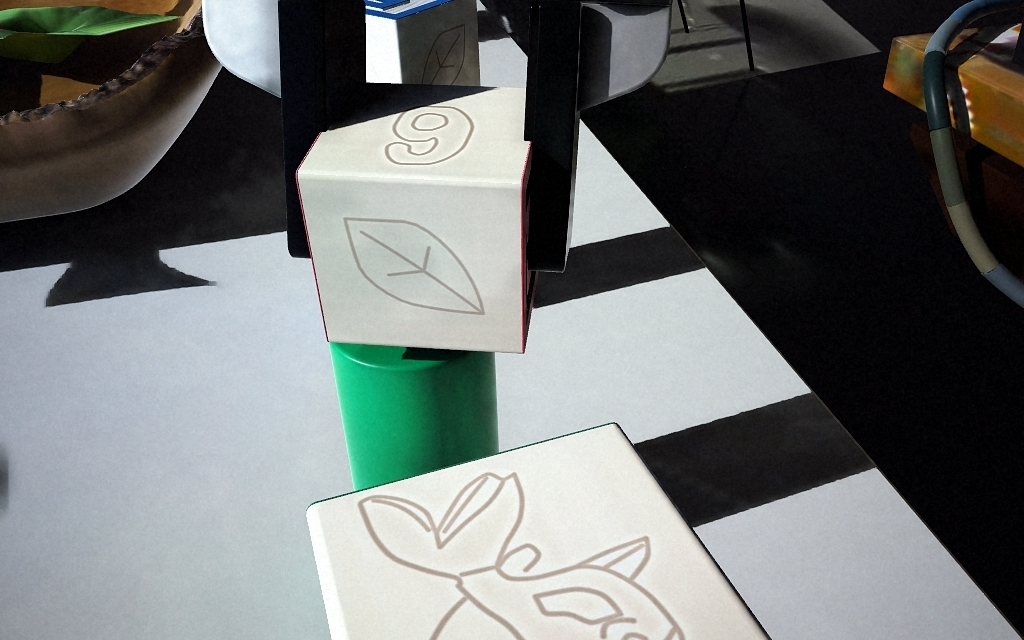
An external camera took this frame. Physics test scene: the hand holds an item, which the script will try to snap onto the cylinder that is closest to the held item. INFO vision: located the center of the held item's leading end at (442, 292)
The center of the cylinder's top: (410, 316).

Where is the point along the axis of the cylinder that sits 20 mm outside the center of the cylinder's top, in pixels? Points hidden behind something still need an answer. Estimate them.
(400, 212)
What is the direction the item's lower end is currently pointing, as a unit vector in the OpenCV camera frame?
[0.01, 0.78, 0.63]
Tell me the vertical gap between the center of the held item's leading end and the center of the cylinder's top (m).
0.007 m
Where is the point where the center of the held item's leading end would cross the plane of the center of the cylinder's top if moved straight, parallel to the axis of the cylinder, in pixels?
(445, 328)
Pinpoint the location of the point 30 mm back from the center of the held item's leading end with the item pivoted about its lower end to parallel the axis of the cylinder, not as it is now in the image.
(429, 118)
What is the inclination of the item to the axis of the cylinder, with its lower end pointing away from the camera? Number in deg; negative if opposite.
+5
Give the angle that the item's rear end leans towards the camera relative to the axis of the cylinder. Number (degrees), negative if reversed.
+5
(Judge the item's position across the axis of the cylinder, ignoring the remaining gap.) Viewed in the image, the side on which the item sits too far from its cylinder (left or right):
Right
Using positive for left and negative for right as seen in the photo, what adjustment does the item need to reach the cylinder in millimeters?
+6 mm
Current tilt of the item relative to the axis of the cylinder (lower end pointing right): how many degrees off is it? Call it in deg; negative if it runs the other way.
0
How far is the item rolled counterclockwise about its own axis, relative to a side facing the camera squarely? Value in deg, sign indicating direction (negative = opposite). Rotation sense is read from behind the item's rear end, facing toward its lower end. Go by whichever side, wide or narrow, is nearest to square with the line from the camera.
-13
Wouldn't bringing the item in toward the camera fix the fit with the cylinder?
No
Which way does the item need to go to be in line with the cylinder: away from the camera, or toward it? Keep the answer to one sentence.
It needs to go away from the camera.
